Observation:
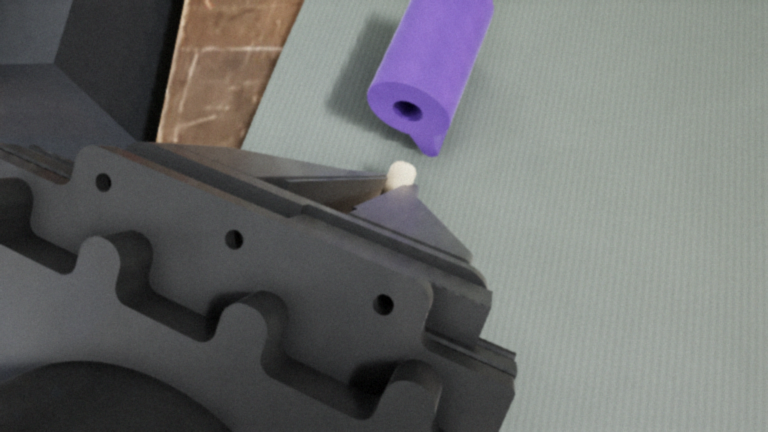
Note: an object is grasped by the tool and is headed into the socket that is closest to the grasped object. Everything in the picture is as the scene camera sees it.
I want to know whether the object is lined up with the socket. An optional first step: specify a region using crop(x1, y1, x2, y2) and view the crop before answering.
crop(330, 60, 480, 210)
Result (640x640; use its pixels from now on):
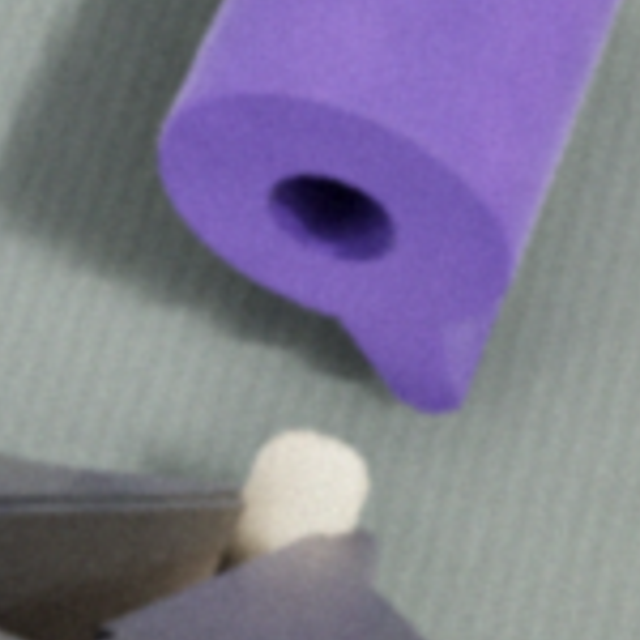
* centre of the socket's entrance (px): (331, 219)
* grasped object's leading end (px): (323, 448)
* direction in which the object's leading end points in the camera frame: [0.36, -0.88, 0.30]
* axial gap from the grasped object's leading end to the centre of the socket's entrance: 13 mm
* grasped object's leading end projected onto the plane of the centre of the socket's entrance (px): (384, 301)
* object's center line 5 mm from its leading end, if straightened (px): (298, 507)
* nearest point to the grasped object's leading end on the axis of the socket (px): (265, 372)
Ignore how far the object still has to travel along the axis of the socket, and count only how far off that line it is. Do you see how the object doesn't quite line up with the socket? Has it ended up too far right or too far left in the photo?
It's ended up too far right.
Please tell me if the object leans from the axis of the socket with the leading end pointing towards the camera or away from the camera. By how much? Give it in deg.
towards, 1 deg
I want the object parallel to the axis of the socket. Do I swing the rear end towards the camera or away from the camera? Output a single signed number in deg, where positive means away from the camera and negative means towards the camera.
-1
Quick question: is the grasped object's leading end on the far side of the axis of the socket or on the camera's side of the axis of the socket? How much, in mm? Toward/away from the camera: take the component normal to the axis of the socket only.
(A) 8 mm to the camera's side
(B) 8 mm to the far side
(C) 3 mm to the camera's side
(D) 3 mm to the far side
B
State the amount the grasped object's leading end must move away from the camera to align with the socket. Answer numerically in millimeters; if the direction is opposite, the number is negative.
-8
